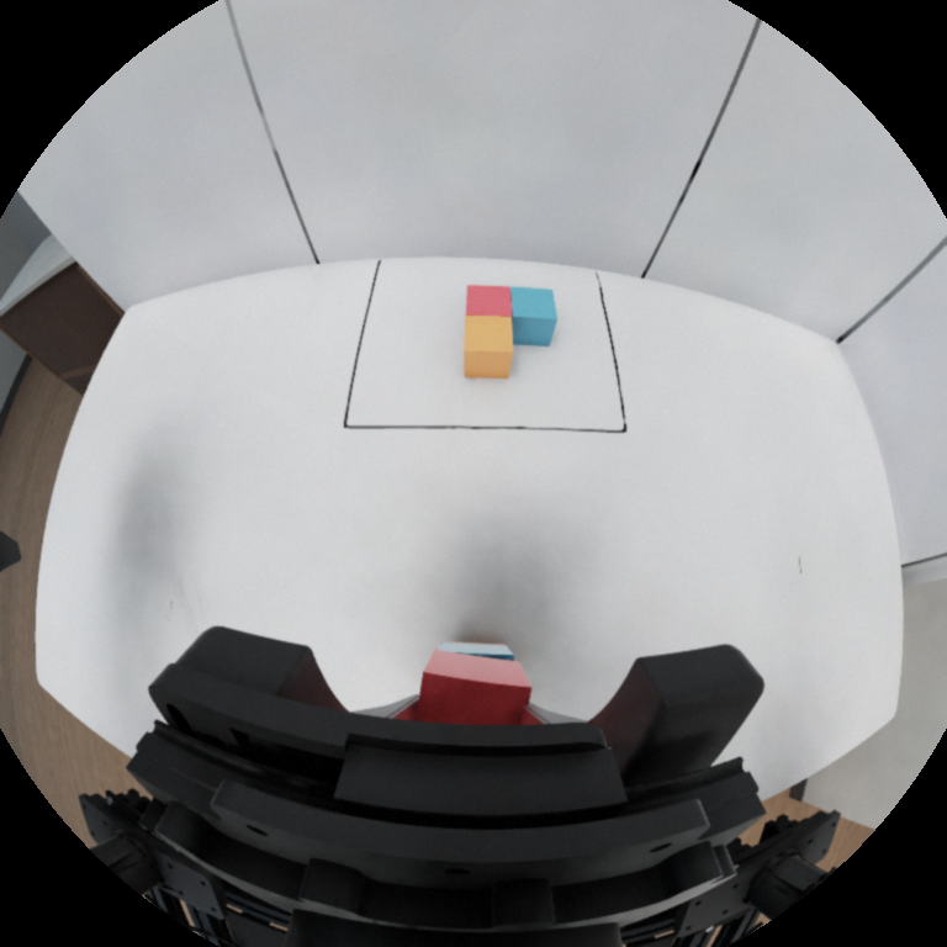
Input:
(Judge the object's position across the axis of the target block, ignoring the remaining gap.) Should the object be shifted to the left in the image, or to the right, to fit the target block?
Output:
It should be shifted to the right.

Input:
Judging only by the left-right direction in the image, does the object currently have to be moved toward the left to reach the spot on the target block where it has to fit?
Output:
No

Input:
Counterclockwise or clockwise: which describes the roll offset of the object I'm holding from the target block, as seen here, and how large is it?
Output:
Clockwise, 6°.

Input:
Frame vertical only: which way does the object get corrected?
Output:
Toward the bottom

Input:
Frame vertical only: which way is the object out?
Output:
Toward the top

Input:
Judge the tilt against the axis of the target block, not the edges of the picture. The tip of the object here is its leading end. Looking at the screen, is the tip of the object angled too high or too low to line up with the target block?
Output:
Too high

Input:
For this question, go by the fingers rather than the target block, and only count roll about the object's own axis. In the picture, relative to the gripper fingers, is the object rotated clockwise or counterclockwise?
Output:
It's rotated clockwise.

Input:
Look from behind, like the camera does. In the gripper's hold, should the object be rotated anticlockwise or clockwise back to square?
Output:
It should be rotated anticlockwise by 7 degrees.
